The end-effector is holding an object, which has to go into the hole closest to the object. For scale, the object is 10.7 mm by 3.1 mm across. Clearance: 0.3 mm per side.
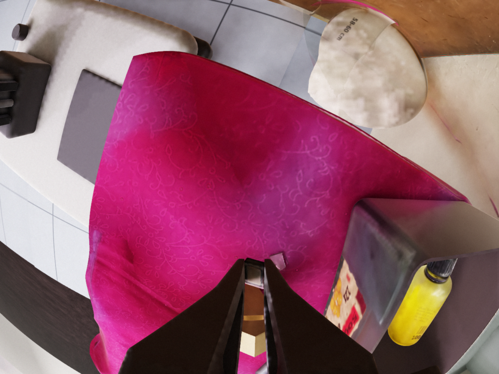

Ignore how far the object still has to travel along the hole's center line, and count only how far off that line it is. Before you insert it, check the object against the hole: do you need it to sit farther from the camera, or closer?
Farther
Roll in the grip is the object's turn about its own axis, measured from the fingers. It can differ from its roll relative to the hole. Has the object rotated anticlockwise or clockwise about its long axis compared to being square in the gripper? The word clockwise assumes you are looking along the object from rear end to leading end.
clockwise
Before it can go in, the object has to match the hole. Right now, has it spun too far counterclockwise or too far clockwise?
clockwise
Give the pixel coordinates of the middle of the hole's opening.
(253, 317)
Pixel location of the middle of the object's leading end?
(255, 284)
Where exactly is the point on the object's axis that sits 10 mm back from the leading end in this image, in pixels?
(255, 270)
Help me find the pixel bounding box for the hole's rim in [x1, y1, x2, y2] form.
[243, 315, 263, 320]
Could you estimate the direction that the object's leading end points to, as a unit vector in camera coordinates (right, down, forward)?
[0.01, 0.92, 0.39]
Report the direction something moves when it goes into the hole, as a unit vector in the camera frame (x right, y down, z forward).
[0.00, 0.95, 0.32]
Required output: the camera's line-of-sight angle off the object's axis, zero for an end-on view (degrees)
44°
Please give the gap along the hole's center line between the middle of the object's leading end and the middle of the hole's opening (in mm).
28.6 mm
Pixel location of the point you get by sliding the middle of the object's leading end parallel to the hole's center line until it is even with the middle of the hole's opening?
(254, 320)
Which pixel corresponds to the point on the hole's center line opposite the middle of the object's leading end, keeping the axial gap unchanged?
(254, 282)
